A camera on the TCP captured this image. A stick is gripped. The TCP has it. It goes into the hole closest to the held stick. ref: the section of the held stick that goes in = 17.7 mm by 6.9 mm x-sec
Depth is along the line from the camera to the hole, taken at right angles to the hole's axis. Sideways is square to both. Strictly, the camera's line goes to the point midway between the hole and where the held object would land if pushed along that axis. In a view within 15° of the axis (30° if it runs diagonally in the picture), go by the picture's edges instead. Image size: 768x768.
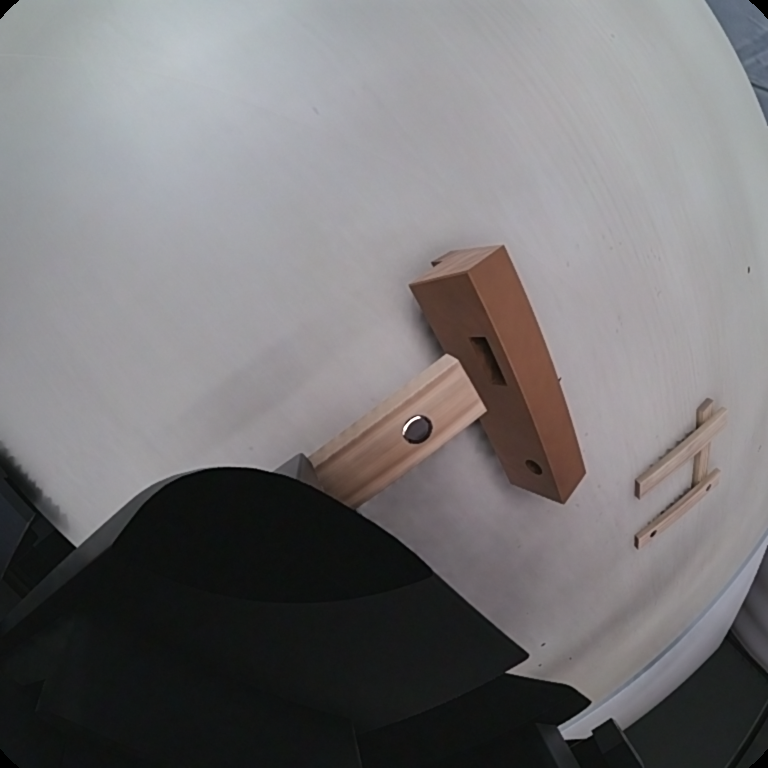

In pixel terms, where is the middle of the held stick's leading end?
[467, 382]

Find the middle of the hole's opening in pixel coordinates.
[488, 361]

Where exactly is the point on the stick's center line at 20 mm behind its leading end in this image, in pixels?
[406, 429]

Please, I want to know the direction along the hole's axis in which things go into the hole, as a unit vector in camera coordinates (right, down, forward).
[0.73, -0.60, 0.33]

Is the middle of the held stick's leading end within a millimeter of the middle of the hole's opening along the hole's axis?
No

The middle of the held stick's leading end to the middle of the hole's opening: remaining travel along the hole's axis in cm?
1.93 cm

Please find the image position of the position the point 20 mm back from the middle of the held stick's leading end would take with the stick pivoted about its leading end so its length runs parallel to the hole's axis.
[414, 432]

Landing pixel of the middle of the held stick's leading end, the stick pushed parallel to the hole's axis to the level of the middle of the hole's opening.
[509, 341]

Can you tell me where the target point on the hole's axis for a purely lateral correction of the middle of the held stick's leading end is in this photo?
[449, 399]

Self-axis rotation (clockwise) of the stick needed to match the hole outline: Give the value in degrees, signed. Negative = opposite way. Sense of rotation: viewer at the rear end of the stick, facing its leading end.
-2

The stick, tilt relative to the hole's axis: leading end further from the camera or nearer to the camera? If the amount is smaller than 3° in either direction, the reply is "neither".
Nearer

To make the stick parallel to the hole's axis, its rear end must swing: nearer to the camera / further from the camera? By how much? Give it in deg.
Nearer, 16°

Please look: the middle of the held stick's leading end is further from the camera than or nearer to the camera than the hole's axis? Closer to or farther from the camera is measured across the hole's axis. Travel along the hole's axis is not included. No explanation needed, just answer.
Nearer

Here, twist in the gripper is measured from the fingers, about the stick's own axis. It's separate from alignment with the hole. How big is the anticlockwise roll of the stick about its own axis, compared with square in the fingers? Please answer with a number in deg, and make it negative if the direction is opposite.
0

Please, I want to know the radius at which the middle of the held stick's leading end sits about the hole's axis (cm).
1.54 cm
